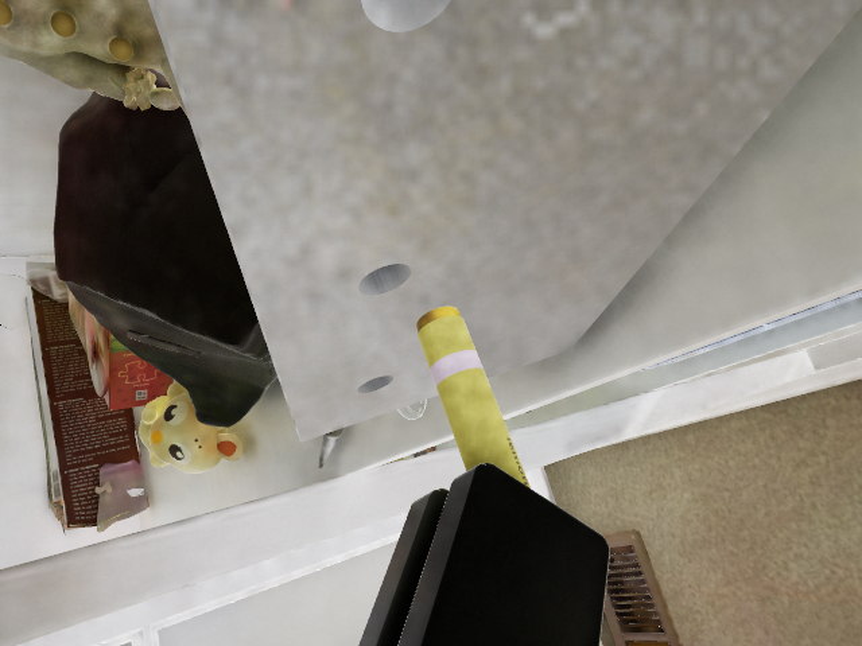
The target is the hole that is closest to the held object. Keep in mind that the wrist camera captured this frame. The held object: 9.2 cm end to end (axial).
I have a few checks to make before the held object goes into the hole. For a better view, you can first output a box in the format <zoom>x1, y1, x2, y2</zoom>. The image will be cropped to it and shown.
<zoom>270, 130, 610, 470</zoom>
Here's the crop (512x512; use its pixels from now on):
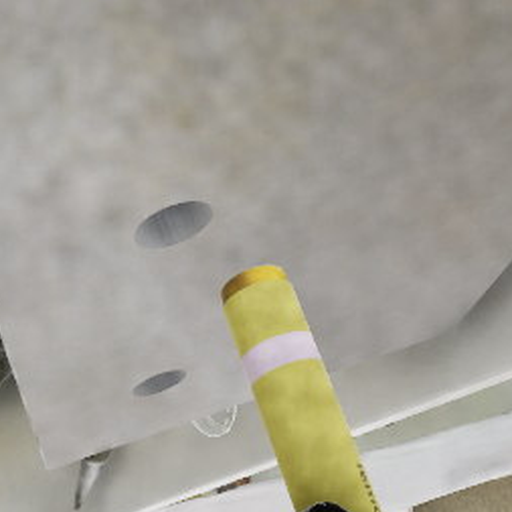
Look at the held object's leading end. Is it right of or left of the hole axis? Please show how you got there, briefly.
Leading end at [251, 281], hole at [173, 225]
Gap along the axis ≈ 9.5 mm
Pushed straight in, it lands at [219, 207]
Its miss has a component of 49.5 px right
Scale that way ≈ 9.04 px/mm
Offset = 49.5 / 9.04 = 5.5 mm
Answer: Right
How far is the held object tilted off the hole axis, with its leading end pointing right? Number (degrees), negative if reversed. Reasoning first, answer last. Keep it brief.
Leading end at [251, 281]
20 mm back along its center line: [317, 456]
If it were straight, that would be at [324, 455]
The difference has a component of 7.5 px left
At about 10.09 px/mm, that's 7.5 / 10.09 = 0.7 mm
Its rear end leans asin(0.7 / 20) = 2° that way, so its leading end points right
Answer: 2
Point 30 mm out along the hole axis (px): [275, 480]
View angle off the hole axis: 64°
